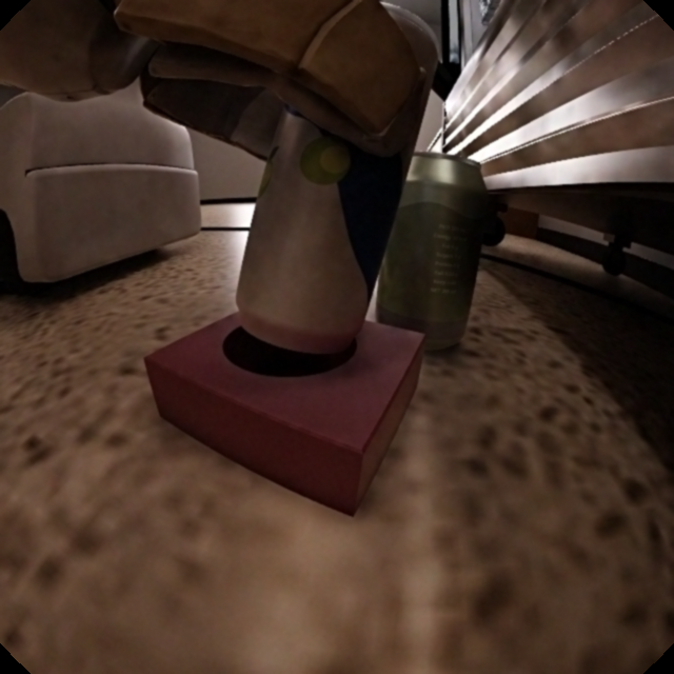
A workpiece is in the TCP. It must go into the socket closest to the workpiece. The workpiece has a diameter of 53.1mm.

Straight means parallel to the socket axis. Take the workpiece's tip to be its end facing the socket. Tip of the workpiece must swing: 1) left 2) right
2

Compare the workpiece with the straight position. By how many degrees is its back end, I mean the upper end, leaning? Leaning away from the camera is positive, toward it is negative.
+4°

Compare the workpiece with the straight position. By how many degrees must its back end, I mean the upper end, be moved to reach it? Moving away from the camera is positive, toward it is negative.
-4°

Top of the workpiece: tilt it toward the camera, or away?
Toward

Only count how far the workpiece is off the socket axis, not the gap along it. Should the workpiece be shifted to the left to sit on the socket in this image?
Yes

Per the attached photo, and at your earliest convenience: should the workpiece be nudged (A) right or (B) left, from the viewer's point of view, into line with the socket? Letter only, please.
B
